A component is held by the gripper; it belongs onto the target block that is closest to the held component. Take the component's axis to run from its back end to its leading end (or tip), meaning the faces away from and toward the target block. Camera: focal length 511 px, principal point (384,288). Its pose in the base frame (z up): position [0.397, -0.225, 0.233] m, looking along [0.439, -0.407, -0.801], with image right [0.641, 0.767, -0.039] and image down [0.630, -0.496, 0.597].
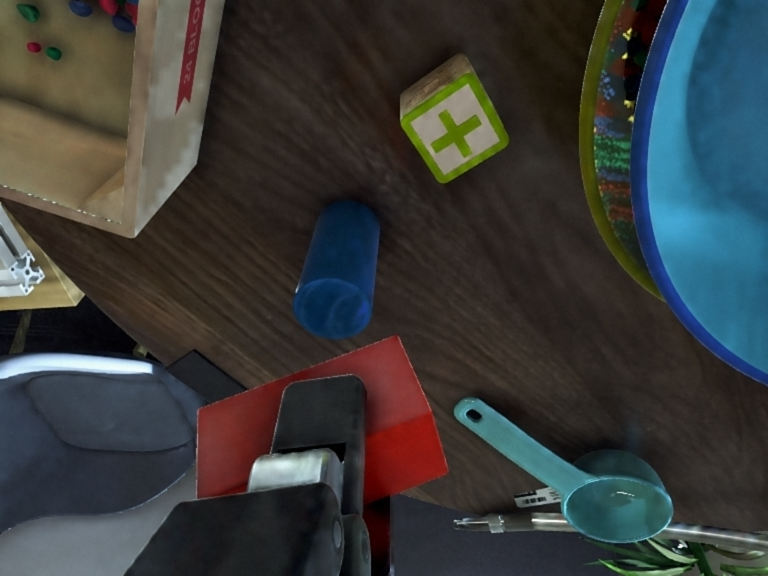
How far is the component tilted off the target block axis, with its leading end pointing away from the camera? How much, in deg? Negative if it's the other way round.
4
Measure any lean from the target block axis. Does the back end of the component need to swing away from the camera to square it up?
Yes
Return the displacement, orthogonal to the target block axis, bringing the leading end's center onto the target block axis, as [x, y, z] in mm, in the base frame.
[0.1, -0.1, 0.0]
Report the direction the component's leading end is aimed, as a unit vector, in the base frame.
[-0.18, -0.24, -0.95]
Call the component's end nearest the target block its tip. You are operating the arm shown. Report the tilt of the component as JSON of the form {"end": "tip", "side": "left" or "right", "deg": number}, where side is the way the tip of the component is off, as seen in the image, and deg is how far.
{"end": "tip", "side": "left", "deg": 17}
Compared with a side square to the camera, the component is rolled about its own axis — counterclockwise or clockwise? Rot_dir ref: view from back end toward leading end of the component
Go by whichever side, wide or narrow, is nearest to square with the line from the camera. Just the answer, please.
Counterclockwise
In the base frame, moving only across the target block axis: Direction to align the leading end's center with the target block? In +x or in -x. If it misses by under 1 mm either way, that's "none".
none
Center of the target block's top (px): (332,310)
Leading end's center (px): (314,401)
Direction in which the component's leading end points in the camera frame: [-0.27, -0.57, 0.78]
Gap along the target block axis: 44 mm
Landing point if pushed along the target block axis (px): (332,310)
